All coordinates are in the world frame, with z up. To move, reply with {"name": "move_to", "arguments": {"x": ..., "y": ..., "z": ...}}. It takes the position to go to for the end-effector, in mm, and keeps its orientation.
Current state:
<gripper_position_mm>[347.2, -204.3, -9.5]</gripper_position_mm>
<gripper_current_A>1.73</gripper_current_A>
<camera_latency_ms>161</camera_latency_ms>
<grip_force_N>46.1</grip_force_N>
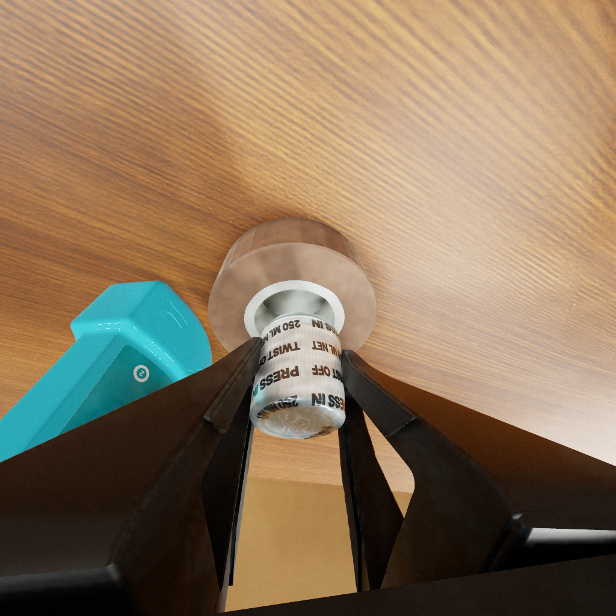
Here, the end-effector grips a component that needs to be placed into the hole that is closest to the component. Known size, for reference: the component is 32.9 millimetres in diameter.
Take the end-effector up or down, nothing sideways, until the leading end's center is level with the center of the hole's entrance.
{"name": "move_to", "arguments": {"x": 347.2, "y": -204.3, "z": -12.6}}
